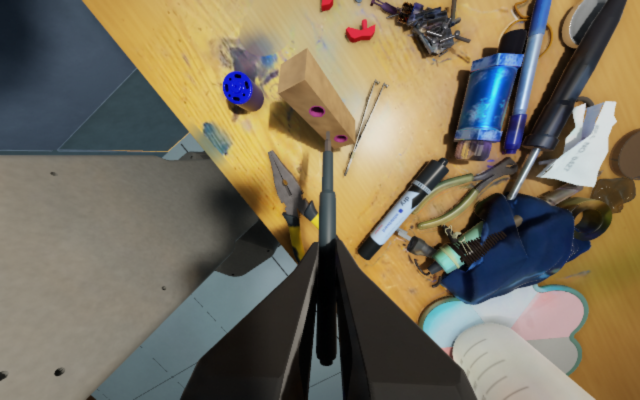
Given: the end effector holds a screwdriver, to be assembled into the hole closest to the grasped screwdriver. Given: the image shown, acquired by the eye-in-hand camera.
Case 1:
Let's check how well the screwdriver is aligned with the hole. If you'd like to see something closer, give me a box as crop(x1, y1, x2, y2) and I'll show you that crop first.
crop(280, 90, 380, 190)
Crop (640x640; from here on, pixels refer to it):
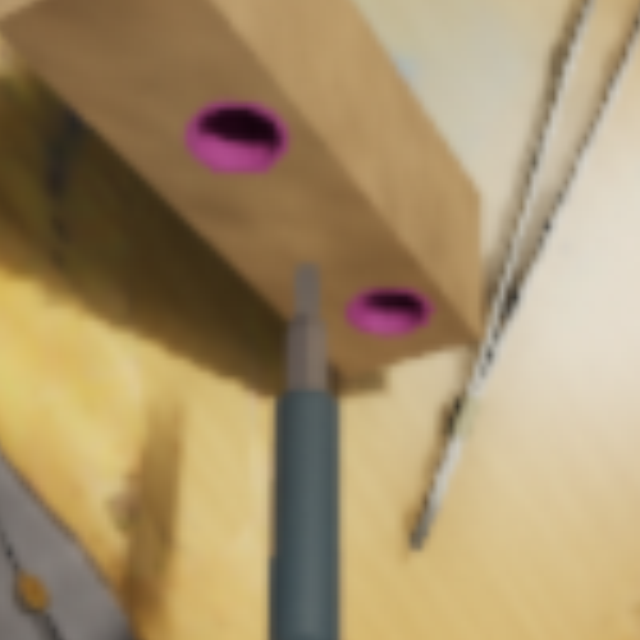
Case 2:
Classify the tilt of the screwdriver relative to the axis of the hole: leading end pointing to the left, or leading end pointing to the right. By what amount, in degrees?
left, 1 degree
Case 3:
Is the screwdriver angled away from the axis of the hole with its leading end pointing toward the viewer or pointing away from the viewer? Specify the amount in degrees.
away, 2 degrees
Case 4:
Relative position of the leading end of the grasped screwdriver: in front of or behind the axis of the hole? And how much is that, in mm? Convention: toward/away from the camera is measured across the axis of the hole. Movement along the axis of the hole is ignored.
behind, 5.3 mm
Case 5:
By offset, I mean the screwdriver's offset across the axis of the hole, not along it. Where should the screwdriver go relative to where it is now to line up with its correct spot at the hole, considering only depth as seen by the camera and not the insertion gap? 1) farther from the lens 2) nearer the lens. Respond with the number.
2
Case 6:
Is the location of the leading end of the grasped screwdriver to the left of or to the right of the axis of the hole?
right
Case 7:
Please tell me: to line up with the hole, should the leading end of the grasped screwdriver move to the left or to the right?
left
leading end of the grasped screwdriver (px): [307, 265]
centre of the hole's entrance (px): [237, 138]
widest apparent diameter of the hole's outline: 87 px
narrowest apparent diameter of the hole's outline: 61 px
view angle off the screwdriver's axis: 53 degrees
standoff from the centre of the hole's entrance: 11.7 mm
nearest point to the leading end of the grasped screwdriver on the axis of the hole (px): [231, 231]
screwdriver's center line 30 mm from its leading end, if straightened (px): [298, 515]
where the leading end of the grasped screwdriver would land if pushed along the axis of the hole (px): [311, 175]
